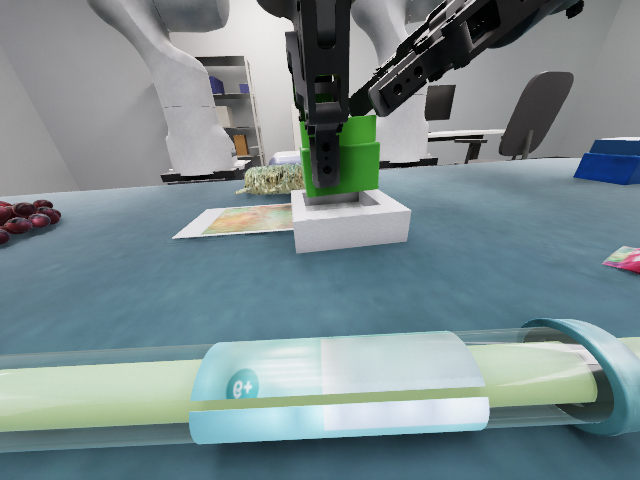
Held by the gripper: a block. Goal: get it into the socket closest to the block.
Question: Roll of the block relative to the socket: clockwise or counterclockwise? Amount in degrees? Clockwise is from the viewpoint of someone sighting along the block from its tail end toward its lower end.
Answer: Clockwise, 0.6 degrees

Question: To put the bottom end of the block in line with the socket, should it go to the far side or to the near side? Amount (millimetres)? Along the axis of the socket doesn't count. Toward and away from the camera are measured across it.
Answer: Can't tell exactly from this view: probably between 13 mm to the near side and 3 mm to the far side. I'd look again from closer, or from another side.

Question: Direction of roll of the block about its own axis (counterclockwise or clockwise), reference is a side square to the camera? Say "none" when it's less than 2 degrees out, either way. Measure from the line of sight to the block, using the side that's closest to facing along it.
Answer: Counterclockwise

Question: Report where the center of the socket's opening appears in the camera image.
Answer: [336, 198]

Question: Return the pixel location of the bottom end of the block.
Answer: [336, 184]

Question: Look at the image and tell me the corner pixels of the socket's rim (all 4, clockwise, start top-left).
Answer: [301, 192], [359, 187], [381, 204], [306, 211]

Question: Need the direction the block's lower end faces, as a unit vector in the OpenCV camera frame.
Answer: [0.08, 0.87, 0.48]

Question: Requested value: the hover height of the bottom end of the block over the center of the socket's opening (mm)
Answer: 12 mm

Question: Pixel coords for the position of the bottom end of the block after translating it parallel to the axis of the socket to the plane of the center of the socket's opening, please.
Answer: [336, 196]
